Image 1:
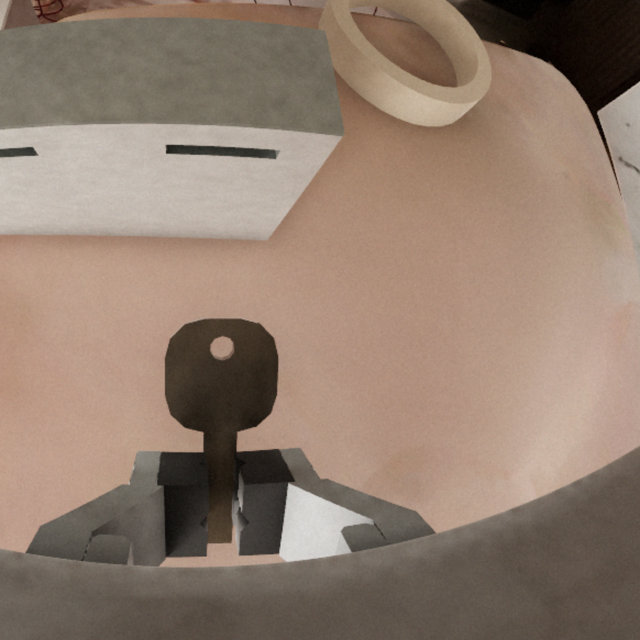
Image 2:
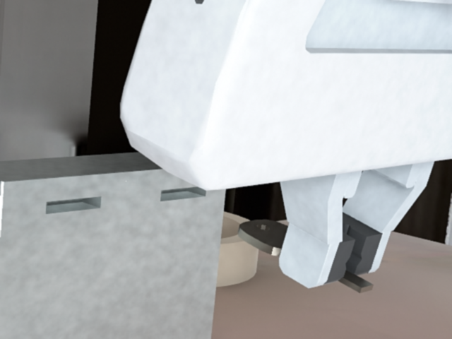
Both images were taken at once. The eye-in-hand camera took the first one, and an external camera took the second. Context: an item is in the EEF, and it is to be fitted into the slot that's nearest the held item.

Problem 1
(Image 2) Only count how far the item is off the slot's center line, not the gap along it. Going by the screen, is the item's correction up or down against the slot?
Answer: The correction is up on the screen.

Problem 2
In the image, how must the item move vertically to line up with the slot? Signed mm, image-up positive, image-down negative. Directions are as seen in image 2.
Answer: +3.9 mm

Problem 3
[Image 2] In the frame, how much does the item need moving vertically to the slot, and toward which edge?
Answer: 3.9 mm, toward the top edge

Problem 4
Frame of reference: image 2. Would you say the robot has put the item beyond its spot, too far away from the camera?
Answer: Yes

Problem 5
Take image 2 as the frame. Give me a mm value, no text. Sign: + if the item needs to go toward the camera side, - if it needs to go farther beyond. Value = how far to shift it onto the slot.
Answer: 1.7

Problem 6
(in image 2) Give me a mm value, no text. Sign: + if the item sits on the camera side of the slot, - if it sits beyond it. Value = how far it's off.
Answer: -1.7

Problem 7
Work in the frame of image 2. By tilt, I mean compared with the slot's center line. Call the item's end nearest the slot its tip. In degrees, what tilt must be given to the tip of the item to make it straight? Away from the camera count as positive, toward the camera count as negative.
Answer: +5°

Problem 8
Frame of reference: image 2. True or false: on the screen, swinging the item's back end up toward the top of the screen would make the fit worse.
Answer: False
